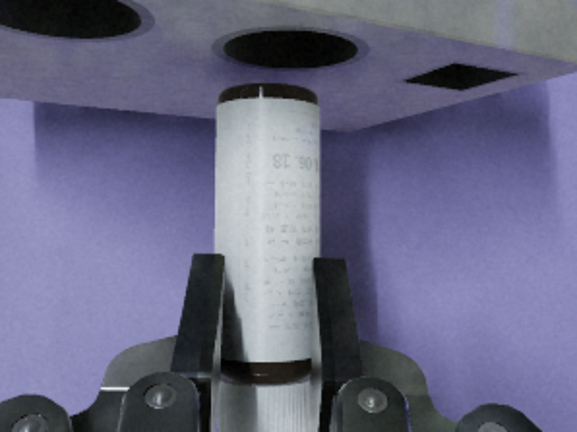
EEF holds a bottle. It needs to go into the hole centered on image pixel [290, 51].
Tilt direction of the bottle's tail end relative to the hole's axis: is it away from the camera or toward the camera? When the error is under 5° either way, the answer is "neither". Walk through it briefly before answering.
If it were straight, the bottle would be seen about 77° from end-on
It's seen about 77° from end-on
Its tail end leans 77 - 77 = 0°
So: neither
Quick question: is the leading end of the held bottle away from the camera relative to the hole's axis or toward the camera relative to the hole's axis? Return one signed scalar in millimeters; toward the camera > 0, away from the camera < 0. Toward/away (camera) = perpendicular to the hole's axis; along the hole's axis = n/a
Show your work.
Leading end at (268, 93), hole at (290, 51)
Gap along the axis ≈ 5.5 mm
Pushed straight in, it lands at (268, 69)
Its miss has a component of 18.9 px away from the camera
Scale that way ≈ 1.21 px/mm
Offset = 18.9 / 1.21 = 15.6 mm
So: -15.6
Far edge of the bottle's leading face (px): (269, 103)
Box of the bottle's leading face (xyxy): [218, 80, 318, 103]
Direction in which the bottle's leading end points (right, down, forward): [0.00, -0.99, 0.10]
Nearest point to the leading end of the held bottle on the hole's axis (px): (290, 76)
